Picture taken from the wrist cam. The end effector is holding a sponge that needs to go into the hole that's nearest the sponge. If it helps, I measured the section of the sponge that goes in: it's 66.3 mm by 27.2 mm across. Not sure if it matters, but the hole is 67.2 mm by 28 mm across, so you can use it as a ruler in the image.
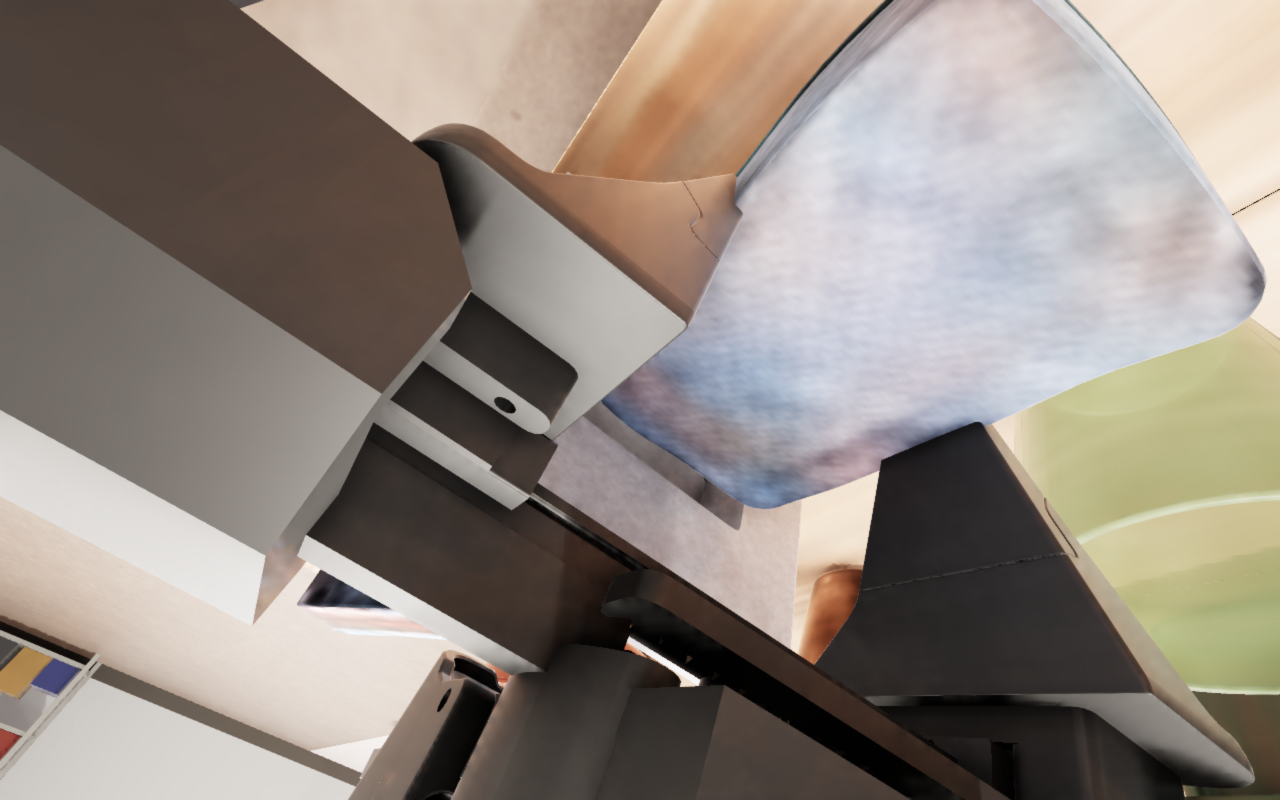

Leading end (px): (675, 416)
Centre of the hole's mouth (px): (660, 426)
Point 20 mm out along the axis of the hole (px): (713, 394)
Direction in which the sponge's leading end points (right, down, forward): [-0.54, 0.42, 0.73]
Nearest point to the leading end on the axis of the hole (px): (667, 422)
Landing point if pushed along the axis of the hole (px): (669, 420)
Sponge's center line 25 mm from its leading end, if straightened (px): (744, 375)
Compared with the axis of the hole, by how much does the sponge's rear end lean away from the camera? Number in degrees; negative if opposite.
-6
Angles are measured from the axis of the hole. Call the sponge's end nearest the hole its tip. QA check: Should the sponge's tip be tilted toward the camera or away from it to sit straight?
The tip should be tilted 6° toward the camera.
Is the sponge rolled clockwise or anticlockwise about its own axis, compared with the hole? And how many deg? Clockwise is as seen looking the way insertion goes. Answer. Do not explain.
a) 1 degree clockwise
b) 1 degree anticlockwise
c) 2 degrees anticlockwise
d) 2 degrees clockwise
d
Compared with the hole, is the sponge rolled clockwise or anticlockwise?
Clockwise
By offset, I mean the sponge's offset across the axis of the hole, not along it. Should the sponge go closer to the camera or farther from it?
Closer
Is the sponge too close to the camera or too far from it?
Too far
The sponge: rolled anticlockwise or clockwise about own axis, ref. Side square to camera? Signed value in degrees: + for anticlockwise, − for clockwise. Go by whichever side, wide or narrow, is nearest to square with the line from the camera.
26
